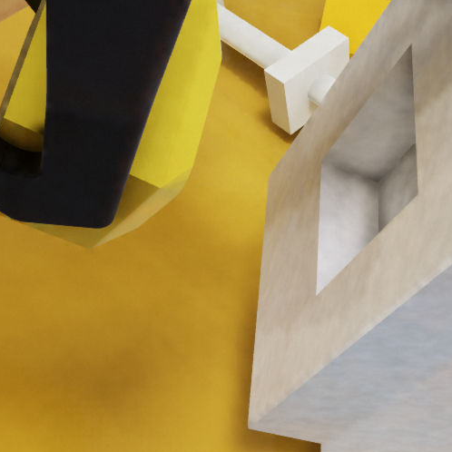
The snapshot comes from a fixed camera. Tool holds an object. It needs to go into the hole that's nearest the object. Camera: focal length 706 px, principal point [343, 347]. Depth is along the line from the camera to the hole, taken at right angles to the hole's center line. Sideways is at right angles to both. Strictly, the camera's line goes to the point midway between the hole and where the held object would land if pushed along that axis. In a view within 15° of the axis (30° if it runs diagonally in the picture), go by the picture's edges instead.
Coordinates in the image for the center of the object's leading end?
[175, 143]
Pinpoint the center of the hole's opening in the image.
[361, 174]
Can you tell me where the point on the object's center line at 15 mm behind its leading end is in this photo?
[82, 97]
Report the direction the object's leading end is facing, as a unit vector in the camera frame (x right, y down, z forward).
[0.80, 0.30, 0.52]
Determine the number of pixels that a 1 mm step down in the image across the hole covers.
5.5
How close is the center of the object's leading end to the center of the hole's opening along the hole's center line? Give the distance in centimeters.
3.5 cm
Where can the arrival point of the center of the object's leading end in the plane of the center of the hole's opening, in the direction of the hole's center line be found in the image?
[362, 213]
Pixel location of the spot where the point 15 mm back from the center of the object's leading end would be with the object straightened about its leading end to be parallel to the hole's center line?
[78, 107]
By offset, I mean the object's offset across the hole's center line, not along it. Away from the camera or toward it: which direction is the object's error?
Toward the camera.
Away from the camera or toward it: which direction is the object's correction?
Away from the camera.
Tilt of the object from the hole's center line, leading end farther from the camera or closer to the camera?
farther
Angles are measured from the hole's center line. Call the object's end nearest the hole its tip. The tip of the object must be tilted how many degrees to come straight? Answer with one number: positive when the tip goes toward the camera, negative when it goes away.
+5°
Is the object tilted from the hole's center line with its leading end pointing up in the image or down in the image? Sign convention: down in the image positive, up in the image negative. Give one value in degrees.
6
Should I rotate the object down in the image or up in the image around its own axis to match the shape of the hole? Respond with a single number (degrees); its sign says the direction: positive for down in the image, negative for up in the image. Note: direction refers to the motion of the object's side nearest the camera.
-14
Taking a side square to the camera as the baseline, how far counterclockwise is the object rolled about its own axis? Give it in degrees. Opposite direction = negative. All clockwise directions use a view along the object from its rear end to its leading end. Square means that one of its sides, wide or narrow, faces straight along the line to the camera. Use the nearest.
30
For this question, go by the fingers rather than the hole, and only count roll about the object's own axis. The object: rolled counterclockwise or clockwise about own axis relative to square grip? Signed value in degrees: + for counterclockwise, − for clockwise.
-11
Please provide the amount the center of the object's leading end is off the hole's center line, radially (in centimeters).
1.0
